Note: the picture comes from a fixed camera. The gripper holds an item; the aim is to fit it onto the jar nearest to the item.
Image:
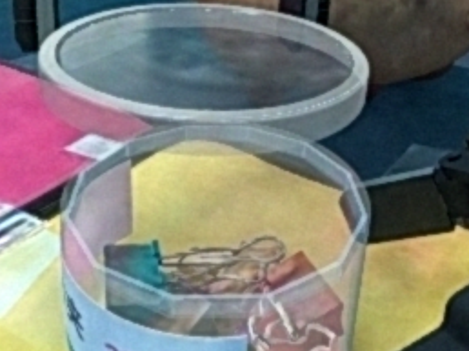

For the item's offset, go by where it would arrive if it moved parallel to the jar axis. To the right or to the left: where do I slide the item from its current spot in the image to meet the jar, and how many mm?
To the right, 4.7 mm
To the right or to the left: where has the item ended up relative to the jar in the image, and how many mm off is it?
To the left, 4.7 mm
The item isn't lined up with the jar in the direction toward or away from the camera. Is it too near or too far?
Too far
